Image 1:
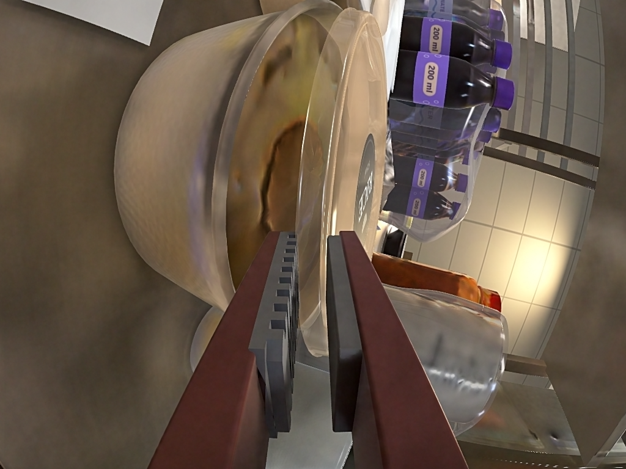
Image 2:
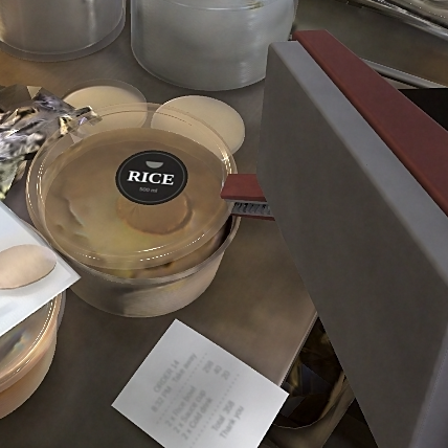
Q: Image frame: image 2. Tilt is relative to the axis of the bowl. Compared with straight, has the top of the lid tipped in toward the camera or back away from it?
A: It has tipped 2 degrees in toward the camera.
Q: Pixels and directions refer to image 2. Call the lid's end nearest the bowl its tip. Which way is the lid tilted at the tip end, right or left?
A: Right
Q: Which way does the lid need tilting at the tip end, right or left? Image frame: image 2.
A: Left
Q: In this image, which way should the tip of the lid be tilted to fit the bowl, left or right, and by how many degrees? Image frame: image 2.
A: Left, 6 degrees
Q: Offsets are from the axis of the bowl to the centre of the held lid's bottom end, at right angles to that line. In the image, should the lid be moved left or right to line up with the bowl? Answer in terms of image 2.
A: Right
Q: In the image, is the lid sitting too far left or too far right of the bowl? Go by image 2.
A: Left
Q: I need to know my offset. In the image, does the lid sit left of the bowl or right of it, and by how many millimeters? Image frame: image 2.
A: Left of it, 6.1 mm
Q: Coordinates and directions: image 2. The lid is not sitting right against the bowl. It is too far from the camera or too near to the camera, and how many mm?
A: Too far from the camera, by 6.1 mm.
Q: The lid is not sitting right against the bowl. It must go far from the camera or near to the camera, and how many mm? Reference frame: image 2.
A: Near to the camera, by 6.1 mm.
